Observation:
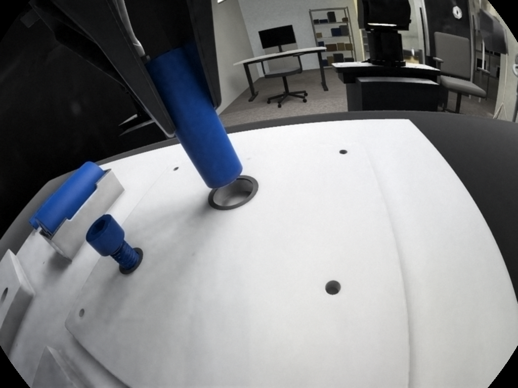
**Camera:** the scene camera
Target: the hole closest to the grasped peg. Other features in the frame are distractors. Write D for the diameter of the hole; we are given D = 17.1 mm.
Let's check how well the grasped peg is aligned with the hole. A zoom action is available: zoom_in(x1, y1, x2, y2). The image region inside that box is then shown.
zoom_in(90, 30, 340, 280)
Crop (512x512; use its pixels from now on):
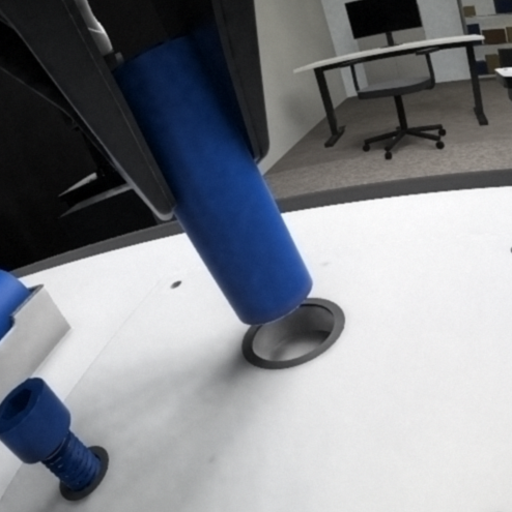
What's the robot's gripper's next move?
Tilt the grasped peg's tail end 6.1 degrees right, pivoting on its bottom. Shift the grasped peg 1 mm right and 2 mm toward the camera. Then slide it straight in.
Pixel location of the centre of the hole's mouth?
[292, 330]
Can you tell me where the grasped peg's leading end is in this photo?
[275, 298]
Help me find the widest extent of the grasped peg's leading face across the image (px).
83 px
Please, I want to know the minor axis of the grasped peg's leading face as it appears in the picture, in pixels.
40 px
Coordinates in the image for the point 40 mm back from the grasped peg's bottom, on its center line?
[171, 105]
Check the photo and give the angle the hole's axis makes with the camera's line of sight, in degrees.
55.1 degrees
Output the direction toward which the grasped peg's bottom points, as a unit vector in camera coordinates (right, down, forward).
[0.34, 0.72, 0.61]
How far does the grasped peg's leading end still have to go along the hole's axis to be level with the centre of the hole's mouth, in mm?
7 mm
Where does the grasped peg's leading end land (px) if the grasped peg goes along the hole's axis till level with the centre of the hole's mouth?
[286, 325]
